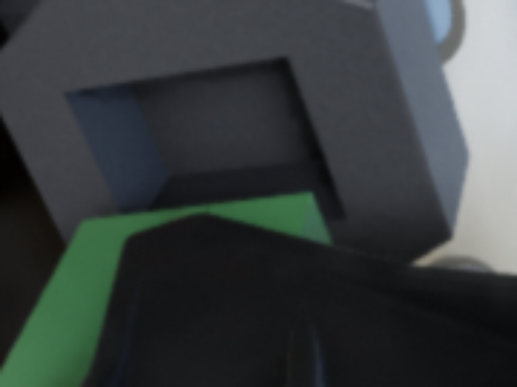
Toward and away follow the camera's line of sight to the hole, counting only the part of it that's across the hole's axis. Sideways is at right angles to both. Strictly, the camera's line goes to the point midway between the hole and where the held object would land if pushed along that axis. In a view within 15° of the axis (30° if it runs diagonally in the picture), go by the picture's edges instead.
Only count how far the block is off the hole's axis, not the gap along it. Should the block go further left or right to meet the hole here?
left
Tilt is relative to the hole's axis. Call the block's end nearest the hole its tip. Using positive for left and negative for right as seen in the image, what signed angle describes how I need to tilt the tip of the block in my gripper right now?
-5.3°
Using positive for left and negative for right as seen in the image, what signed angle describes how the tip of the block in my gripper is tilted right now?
5.3°
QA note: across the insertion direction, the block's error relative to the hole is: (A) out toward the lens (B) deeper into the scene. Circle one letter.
B
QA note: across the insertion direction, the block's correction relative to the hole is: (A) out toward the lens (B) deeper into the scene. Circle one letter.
A
